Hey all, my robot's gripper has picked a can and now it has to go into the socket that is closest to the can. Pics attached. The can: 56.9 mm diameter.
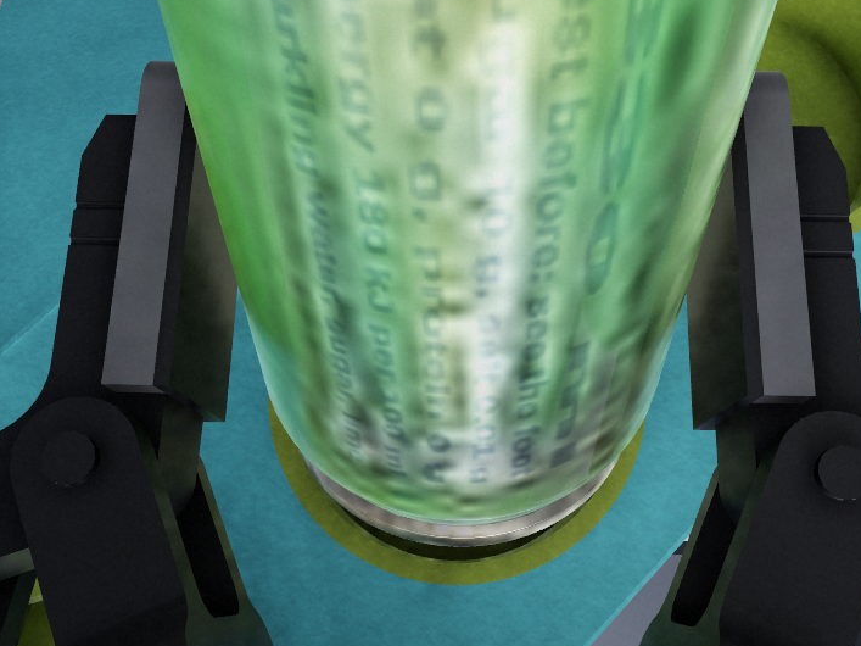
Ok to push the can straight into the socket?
Not yet. Tilt the can's rear end 25° down in the image, pivoting on its leading end. Shift the can 2.4 mm up in the image. Then slide it straight in.
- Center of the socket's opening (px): (458, 388)
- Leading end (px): (460, 388)
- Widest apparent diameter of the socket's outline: 338 px
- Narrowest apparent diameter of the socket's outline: 333 px
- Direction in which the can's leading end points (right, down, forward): [-0.01, 0.62, 0.78]
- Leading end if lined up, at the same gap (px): (459, 373)
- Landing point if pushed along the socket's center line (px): (459, 402)
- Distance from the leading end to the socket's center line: 2.5 mm
